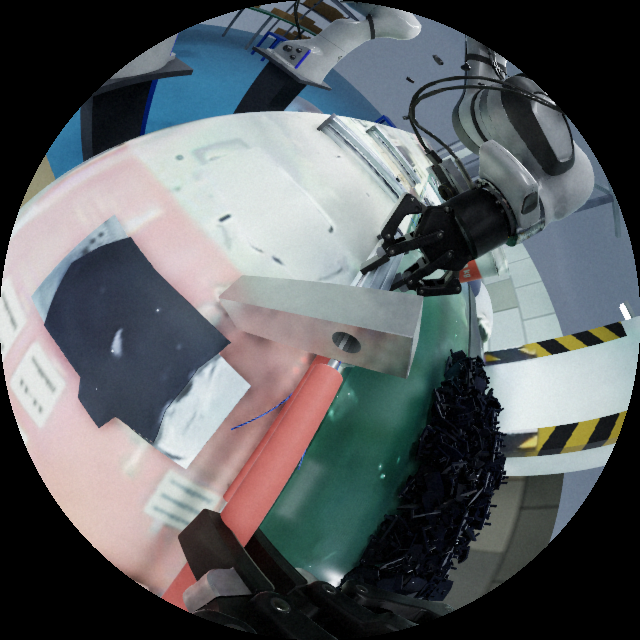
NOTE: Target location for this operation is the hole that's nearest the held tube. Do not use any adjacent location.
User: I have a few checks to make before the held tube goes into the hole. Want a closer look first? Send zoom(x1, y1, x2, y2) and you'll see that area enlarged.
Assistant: zoom(240, 310, 390, 460)
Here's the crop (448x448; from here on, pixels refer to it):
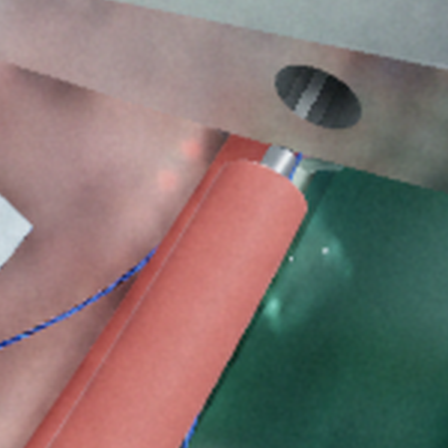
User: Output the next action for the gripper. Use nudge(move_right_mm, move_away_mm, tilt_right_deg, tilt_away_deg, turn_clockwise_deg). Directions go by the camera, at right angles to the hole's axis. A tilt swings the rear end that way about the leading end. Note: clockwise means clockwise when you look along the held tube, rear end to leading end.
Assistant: nudge(0.4, -3.2, -1, 0, 0)
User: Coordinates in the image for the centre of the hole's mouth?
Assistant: x=317, y=98
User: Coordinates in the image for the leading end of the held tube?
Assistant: x=283, y=153
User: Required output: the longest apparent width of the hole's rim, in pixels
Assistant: 95 px
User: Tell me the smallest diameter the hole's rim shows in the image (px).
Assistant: 52 px
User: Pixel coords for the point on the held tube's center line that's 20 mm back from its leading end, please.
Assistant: x=224, y=260
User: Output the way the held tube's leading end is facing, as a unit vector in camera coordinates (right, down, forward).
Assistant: [0.45, -0.68, 0.58]
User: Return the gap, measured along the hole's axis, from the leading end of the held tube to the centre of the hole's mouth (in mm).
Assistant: 10.0 mm
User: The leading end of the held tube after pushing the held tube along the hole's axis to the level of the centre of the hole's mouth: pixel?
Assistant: x=309, y=106
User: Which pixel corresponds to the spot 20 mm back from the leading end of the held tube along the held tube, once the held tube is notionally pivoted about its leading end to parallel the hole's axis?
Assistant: x=222, y=260
